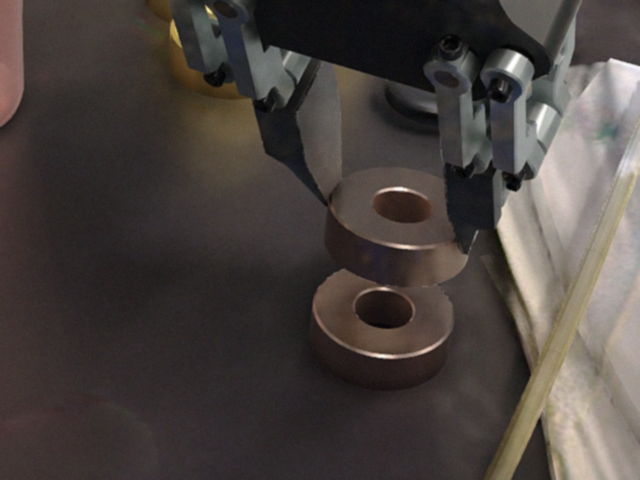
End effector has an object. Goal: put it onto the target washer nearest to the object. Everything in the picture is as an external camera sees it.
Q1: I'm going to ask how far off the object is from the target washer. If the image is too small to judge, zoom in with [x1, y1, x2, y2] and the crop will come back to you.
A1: [270, 150, 550, 430]
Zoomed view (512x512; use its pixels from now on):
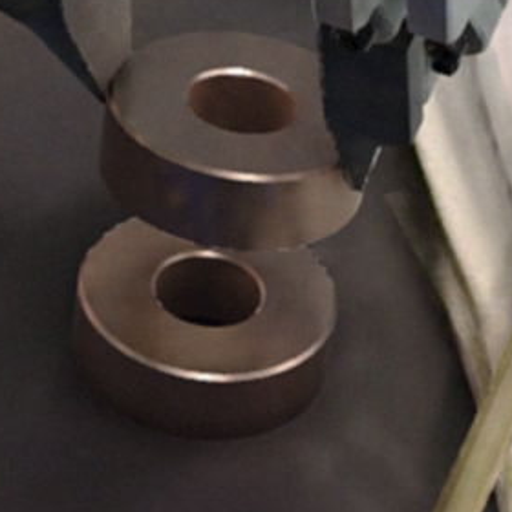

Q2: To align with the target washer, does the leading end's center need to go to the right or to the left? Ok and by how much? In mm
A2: left, 0.7 mm

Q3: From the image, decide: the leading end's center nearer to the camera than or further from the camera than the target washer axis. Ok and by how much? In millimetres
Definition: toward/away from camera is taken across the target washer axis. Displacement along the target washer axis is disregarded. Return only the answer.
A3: further, 3.1 mm

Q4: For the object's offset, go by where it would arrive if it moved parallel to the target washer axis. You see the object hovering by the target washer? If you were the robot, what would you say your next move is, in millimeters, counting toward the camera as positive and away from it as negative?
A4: +3.1 mm

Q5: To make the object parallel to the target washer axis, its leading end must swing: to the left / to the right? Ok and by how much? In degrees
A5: right, 1 degree

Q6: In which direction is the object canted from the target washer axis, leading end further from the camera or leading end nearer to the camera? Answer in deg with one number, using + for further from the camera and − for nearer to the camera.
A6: -5

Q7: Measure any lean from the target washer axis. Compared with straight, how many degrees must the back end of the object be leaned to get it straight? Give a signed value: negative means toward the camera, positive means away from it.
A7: -5°

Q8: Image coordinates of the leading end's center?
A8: [229, 176]

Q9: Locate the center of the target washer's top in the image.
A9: [208, 288]

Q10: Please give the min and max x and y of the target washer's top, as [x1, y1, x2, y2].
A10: [79, 204, 336, 378]

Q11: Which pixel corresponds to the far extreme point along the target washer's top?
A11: [220, 205]

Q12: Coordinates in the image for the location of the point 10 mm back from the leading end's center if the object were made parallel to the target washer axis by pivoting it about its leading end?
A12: [237, 124]

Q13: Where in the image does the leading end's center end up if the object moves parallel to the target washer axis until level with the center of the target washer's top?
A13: [215, 276]
